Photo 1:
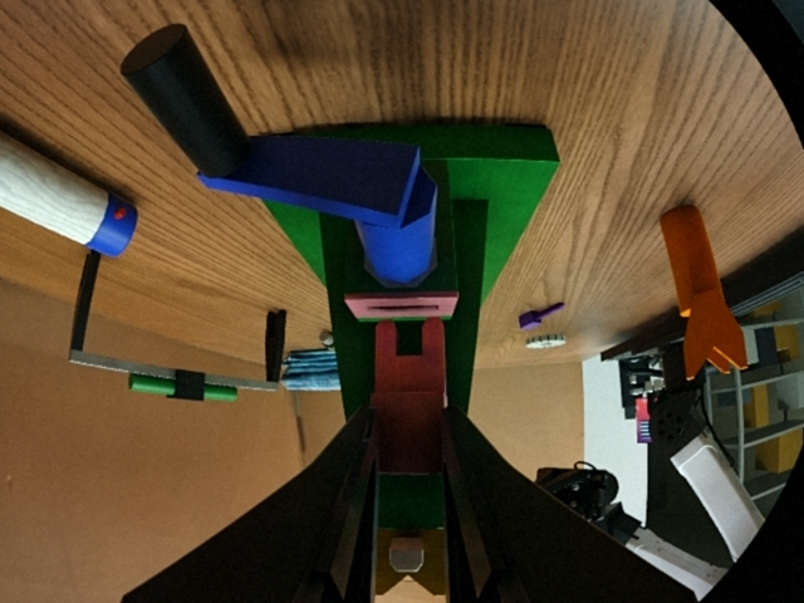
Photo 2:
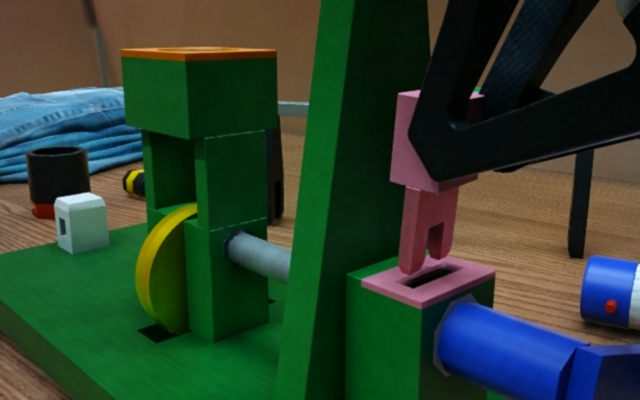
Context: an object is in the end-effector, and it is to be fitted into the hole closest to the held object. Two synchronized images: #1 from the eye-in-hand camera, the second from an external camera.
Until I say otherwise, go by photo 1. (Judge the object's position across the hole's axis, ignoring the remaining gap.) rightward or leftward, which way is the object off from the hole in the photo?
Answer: rightward
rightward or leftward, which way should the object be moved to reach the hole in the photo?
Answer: leftward
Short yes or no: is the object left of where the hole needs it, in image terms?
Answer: No
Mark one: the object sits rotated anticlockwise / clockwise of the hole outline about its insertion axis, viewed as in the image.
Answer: anticlockwise
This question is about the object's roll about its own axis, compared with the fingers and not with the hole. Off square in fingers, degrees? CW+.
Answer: -9°
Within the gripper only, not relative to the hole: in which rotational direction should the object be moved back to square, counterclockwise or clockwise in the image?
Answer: Clockwise
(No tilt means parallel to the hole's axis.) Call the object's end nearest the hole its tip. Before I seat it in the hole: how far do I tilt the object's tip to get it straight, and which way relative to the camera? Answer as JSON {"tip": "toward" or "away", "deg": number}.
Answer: {"tip": "toward", "deg": 5}
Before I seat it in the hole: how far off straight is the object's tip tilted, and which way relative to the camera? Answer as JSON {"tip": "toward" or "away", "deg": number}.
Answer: {"tip": "away", "deg": 5}
